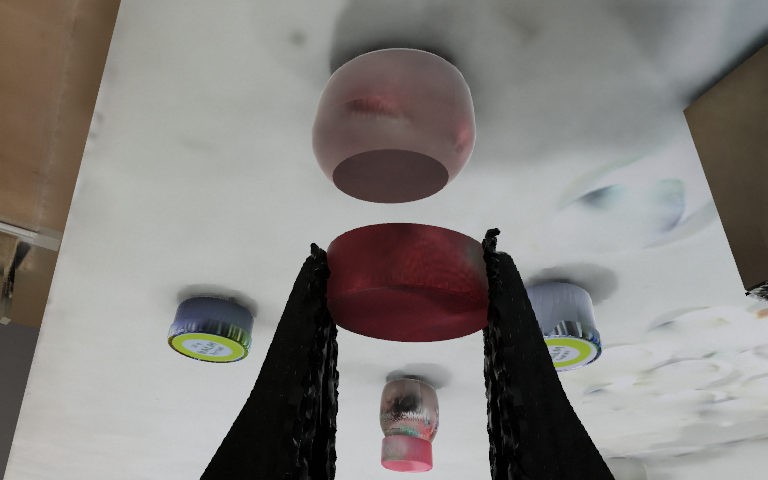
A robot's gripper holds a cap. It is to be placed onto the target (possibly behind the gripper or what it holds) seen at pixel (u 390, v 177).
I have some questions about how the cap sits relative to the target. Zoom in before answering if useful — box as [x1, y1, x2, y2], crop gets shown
[260, 60, 540, 340]
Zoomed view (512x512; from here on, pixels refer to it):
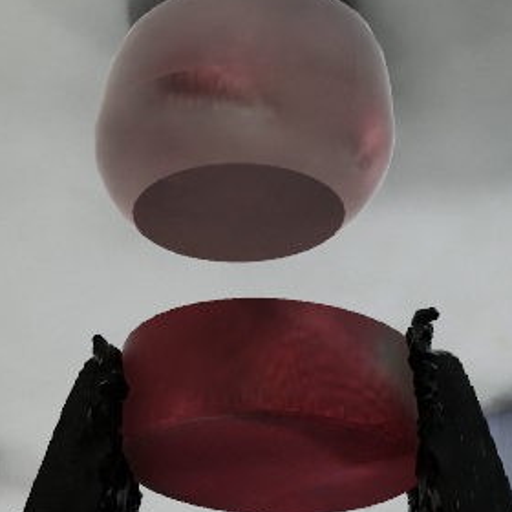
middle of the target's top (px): [238, 215]
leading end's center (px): [270, 362]
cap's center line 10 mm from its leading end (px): [268, 442]
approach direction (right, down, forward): [0.04, -0.83, 0.56]
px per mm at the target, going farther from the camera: 4.9
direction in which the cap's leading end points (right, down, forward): [0.05, -0.87, 0.49]
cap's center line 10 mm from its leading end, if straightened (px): [268, 439]
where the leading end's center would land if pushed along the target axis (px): [274, 204]
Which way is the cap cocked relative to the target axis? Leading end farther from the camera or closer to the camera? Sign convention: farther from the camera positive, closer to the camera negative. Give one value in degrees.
-4
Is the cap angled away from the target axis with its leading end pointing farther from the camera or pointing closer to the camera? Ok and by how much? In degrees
closer, 4°
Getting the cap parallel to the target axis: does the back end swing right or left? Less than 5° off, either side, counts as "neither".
neither
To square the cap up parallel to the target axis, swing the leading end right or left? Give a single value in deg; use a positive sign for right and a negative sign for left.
0
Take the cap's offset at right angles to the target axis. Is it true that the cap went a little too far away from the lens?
No
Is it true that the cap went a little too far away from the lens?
No
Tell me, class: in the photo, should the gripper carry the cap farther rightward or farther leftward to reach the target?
It should carry it farther leftward.
